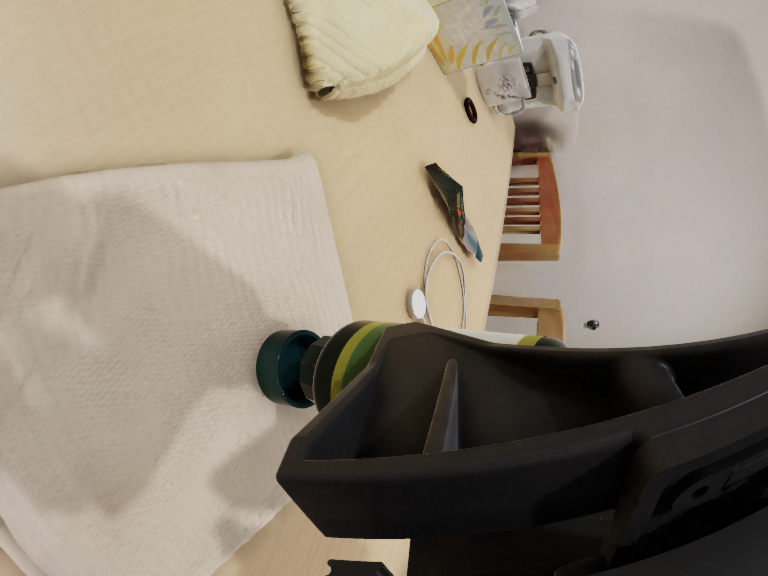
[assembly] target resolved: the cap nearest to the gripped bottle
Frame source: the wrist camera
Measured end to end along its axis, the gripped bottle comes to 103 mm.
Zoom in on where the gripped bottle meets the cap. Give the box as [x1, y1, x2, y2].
[240, 270, 410, 440]
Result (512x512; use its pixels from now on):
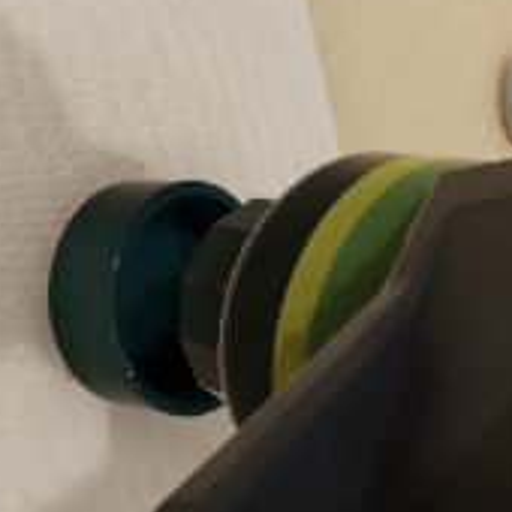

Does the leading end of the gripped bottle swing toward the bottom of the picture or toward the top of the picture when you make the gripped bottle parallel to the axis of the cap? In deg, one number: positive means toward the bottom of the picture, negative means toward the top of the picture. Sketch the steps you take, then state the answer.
Leading end at (265, 303)
10 mm back along its center line: (310, 315)
If it were straight, that would be at (317, 307)
The difference has a component of 8.4 px toward the bottom of the picture
At about 6.81 px/mm, that's 8.4 / 6.81 = 1.2 mm
Its back end leans asin(1.2 / 10) = 7° that way, so its leading end points toward the top of the picture
Final answer: +7

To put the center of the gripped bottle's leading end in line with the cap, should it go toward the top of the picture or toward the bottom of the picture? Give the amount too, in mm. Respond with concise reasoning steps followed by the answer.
Leading end at (265, 303), cap at (197, 299)
Gap along the axis ≈ 16.2 mm
Pushed straight in, it lands at (188, 296)
Its miss has a component of 1.8 px toward the top of the picture
Scale that way ≈ 6.15 px/mm
Offset = 1.8 / 6.15 = 0.3 mm
Final answer: 0.3 mm down

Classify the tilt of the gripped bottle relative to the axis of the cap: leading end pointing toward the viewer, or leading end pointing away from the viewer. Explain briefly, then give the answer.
If it were straight, the gripped bottle would be seen about 50° from end-on
It's seen about 43° from end-on
Its back end leans 50 - 43 = 7° toward the viewer, so its leading end points away from the viewer
Final answer: away

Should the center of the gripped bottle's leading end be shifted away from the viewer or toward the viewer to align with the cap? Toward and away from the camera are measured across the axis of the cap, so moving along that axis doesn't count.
away
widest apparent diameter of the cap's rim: 212 px
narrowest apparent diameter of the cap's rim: 147 px
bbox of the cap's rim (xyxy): [119, 193, 266, 405]
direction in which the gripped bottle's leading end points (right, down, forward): [-0.76, -0.02, 0.65]
